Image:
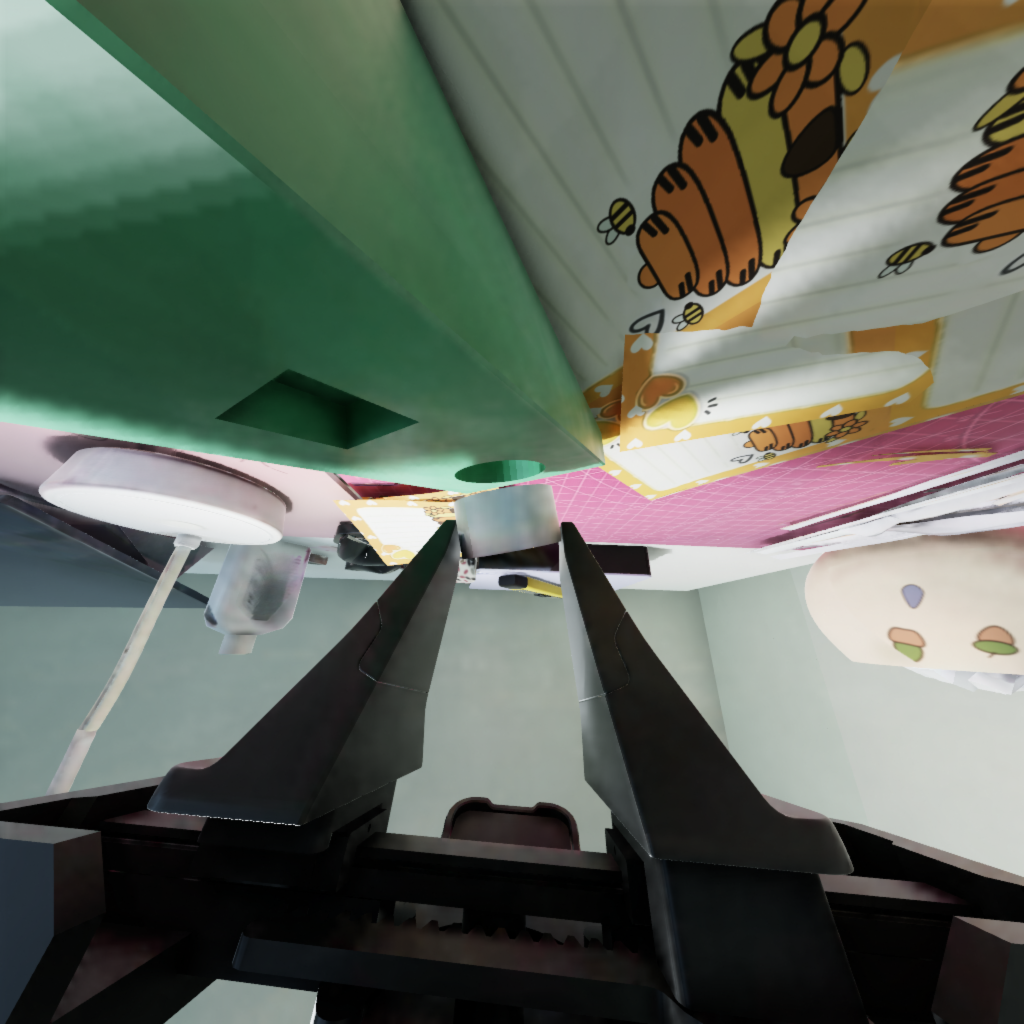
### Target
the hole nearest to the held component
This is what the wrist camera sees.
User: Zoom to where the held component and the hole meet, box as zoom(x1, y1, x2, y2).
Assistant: zoom(380, 420, 600, 640)
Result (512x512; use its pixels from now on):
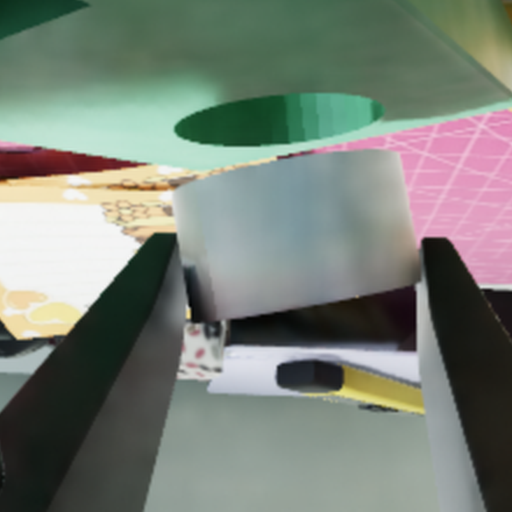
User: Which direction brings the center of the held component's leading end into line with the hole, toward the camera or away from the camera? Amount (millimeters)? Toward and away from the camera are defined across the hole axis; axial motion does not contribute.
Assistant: away, 10.9 mm
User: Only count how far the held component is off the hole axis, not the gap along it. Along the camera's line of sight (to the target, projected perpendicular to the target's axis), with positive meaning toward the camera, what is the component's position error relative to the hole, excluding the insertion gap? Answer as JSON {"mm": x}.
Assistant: {"mm": 10.9}
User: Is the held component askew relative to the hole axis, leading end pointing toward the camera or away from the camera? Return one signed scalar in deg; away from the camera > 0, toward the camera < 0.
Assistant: -0.9
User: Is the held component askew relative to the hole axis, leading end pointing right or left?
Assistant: left
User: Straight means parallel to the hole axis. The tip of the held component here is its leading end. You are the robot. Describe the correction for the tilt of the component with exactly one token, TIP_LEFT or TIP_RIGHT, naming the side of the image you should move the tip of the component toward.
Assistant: TIP_RIGHT
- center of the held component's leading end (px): [286, 177]
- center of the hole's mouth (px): [280, 123]
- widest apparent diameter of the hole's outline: 212 px
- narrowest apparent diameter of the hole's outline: 50 px
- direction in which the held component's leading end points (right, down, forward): [-0.18, -0.98, 0.08]
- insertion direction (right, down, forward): [-0.10, -0.99, 0.10]
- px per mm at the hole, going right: 6.0
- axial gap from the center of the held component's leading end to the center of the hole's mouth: 10.9 mm
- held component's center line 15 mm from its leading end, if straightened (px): [296, 277]
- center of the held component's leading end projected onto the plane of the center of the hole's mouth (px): [279, 106]
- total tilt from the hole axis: 4.5°
